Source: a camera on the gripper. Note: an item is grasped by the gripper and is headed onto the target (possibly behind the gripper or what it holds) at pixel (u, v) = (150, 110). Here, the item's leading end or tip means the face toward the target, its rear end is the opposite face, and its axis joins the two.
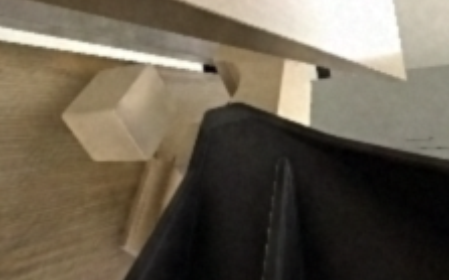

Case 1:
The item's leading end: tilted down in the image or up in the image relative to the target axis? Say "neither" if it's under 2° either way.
Down
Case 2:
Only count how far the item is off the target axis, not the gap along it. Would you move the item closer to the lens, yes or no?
No
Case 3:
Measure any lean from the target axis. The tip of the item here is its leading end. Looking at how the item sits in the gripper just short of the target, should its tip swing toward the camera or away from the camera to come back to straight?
Its tip should swing 5° away from the camera.
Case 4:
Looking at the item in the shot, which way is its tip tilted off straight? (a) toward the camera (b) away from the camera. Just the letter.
a
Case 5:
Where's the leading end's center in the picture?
(217, 121)
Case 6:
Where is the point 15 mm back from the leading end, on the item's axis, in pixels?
(256, 116)
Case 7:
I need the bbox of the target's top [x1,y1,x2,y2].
[112, 59, 180, 164]
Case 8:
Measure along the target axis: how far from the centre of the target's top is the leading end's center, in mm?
32.7 mm
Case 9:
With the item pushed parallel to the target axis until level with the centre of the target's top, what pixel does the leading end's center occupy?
(146, 126)
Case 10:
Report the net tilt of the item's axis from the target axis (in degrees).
6
